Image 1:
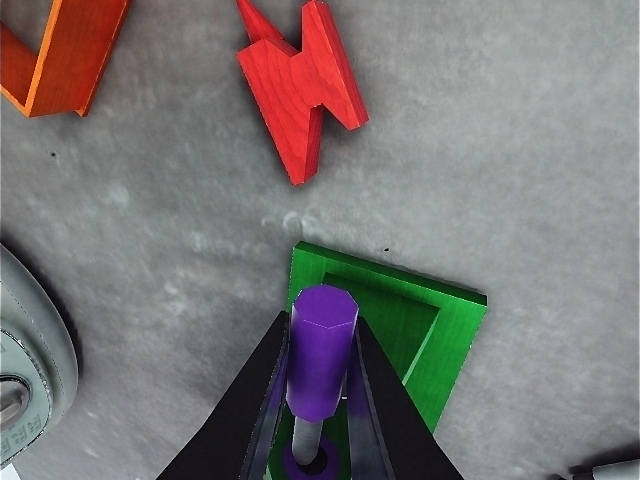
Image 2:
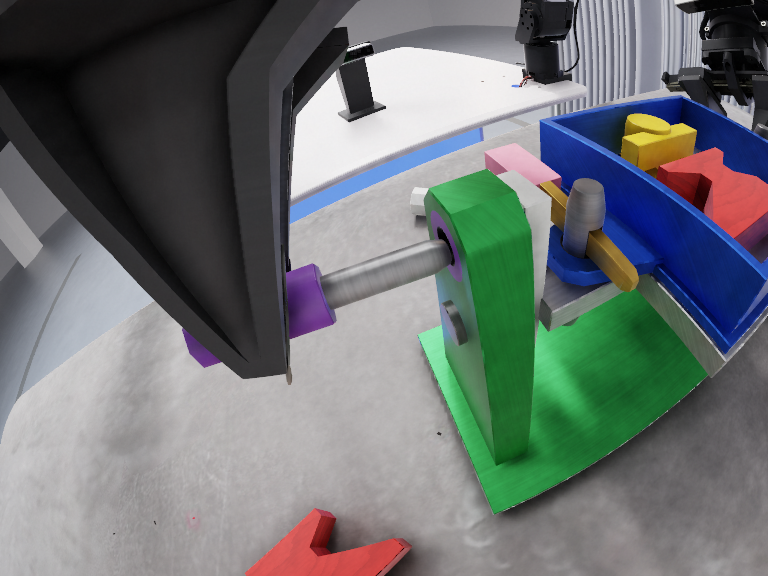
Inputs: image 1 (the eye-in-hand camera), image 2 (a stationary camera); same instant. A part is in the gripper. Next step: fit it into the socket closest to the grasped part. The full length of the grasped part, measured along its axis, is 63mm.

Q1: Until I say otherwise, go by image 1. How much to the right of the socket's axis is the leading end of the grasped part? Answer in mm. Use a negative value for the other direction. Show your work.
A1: Leading end at (303, 456), socket at (311, 458)
Gap along the axis ≈ 0.8 mm
Pushed straight in, it lands at (303, 457)
Its miss has a component of 8.2 px left
Scale that way ≈ 3.2 px/mm
Offset = 8.2 / 3.2 = 2.6 mm
Answer: -2.6
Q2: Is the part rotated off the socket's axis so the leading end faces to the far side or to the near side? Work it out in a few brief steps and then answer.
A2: If it were straight, the part would be seen about 33° from end-on
It's seen about 29° from end-on
Its rear end leans 33 - 29 = 4° to the near side, so its leading end points to the far side
Answer: Far side
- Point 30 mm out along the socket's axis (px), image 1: (322, 392)
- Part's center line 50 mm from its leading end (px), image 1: (320, 344)
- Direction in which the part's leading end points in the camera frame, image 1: [-0.10, 0.84, 0.53]
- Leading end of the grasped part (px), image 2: (447, 251)
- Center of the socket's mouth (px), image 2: (446, 246)
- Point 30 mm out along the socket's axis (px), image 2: (328, 295)
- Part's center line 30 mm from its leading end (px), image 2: (321, 294)
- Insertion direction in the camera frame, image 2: [0.92, -0.38, 0.01]
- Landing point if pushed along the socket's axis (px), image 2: (450, 250)
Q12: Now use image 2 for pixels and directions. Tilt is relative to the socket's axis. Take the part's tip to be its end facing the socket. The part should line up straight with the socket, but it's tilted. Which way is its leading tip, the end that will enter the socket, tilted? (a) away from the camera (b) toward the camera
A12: a
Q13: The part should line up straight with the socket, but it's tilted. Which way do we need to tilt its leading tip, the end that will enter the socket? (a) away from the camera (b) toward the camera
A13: b
